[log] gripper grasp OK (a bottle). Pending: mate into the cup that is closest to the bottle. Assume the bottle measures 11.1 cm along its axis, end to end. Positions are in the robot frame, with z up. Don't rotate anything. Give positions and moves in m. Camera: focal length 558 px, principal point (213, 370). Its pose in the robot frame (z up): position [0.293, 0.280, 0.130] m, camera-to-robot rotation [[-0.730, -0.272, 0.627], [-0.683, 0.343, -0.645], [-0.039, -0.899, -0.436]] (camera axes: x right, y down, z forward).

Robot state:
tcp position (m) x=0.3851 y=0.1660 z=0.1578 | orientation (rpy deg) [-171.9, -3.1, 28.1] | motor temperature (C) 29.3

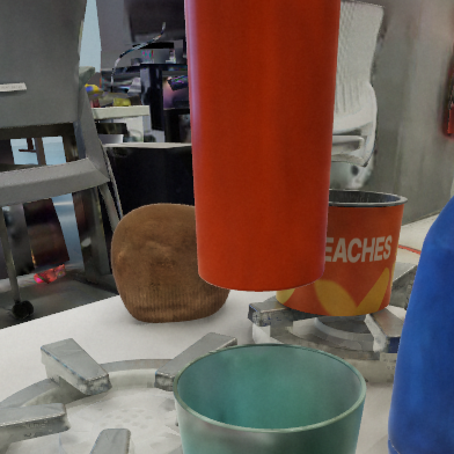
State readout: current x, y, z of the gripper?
x=0.3851 y=0.1660 z=0.1578
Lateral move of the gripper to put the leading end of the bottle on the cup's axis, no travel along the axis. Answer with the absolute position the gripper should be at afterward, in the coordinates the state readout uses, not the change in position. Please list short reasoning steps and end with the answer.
Now at x=0.3851 y=0.1660 z=0.1578
Move by x=-0.0178 y=0.0195 z=0.0000
x: 0.3851 - 0.0178 = 0.3673
y: 0.1660 + 0.0195 = 0.1855
z: 0.1578 + 0.0000 = 0.1578
Answer: x=0.3673 y=0.1855 z=0.1578
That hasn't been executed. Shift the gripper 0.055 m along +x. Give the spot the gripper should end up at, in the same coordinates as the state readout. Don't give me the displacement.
x=0.4401 y=0.1660 z=0.1578
